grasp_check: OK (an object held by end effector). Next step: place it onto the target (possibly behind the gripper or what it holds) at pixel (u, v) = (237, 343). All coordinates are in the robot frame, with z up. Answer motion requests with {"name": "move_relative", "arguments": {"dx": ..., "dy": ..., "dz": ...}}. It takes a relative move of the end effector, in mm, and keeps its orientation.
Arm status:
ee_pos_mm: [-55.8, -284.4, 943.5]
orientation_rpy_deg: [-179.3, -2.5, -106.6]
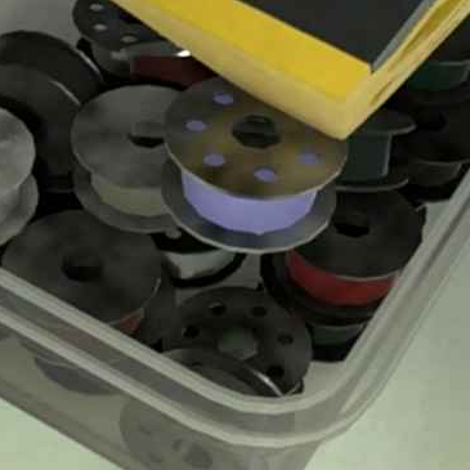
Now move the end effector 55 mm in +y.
{"name": "move_relative", "arguments": {"dx": 0.0, "dy": 55.0, "dz": 0.0}}
